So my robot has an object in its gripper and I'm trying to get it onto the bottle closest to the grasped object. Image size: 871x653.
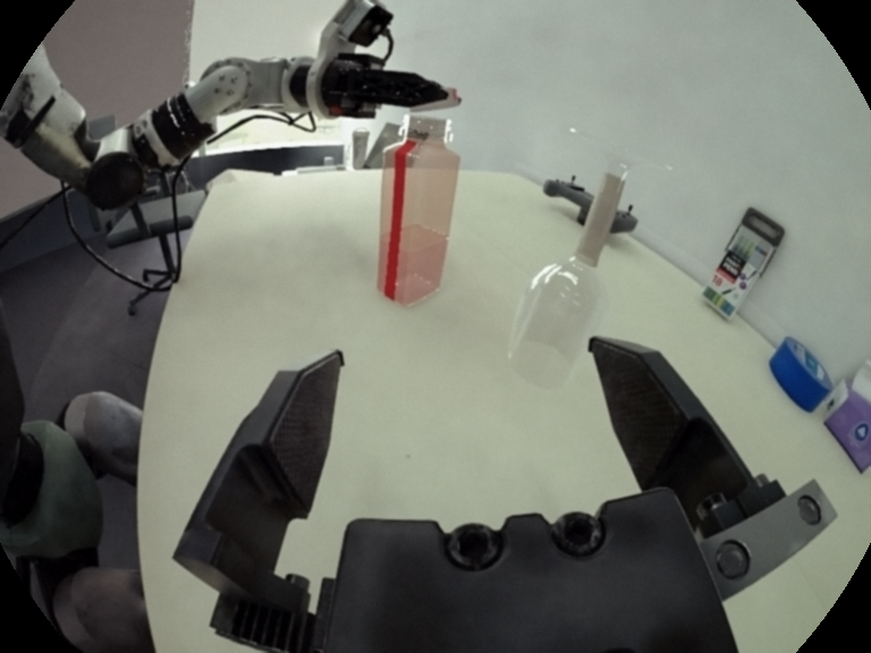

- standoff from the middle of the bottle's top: 7.7 mm
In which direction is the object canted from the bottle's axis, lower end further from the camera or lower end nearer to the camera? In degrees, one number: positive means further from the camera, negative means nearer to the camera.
-7
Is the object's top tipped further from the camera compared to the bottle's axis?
yes
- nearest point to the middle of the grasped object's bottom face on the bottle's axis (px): (429, 108)
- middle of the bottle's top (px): (428, 117)
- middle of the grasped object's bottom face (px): (434, 108)
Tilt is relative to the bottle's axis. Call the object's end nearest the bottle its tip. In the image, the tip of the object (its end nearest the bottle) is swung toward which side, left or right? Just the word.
right
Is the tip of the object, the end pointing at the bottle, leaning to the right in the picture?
Yes
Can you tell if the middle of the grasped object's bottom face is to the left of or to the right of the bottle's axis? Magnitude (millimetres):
right, 3.7 mm
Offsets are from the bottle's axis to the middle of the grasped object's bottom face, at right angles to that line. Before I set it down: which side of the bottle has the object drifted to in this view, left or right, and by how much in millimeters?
Right, 3.7 millimeters
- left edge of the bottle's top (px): (405, 114)
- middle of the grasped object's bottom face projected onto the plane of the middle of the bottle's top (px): (433, 117)
